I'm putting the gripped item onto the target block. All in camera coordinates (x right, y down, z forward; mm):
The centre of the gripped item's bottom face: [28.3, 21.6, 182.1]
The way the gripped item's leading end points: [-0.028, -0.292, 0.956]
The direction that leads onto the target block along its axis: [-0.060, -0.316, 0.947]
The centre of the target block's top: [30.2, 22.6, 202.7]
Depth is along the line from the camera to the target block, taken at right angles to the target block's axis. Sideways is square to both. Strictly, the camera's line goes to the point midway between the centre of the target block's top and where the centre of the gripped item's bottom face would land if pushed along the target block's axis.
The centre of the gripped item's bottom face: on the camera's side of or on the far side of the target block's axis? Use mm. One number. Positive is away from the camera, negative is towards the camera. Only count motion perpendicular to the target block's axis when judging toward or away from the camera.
-8
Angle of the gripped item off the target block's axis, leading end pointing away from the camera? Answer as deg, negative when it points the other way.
2
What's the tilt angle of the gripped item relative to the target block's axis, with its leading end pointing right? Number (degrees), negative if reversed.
1
